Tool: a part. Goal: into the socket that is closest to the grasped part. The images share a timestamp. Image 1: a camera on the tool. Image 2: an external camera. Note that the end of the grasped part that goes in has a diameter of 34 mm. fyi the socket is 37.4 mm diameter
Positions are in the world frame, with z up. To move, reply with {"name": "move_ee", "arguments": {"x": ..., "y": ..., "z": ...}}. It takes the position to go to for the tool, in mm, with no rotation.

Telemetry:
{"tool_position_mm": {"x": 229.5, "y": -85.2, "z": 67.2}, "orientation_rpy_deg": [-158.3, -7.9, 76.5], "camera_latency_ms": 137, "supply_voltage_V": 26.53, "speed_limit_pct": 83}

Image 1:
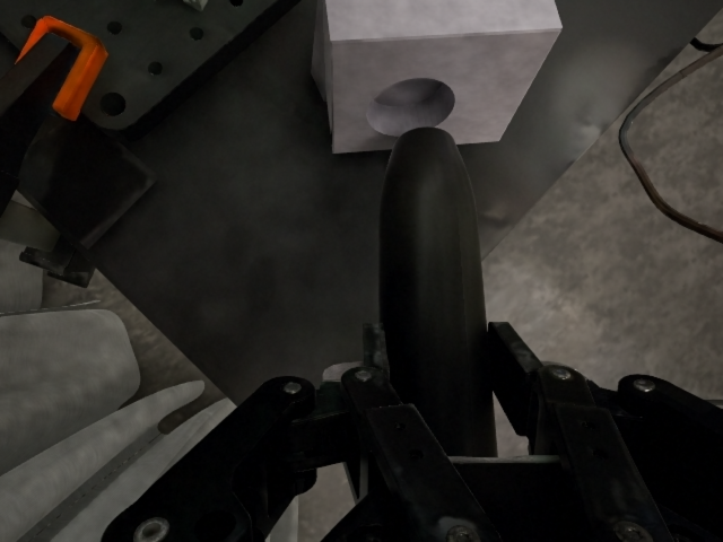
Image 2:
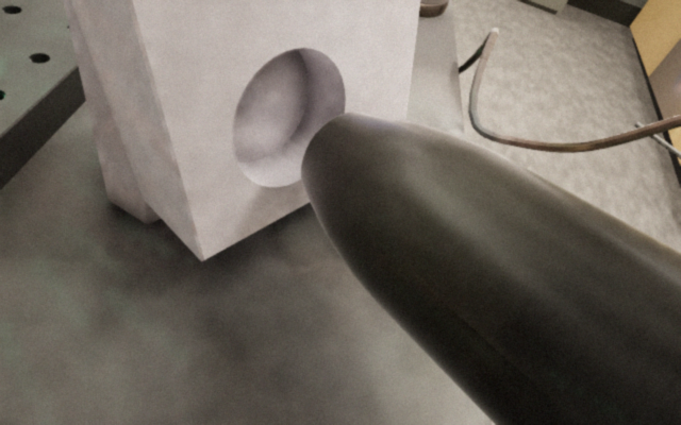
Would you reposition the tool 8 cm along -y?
{"name": "move_ee", "arguments": {"x": 229.5, "y": -165.2, "z": 67.2}}
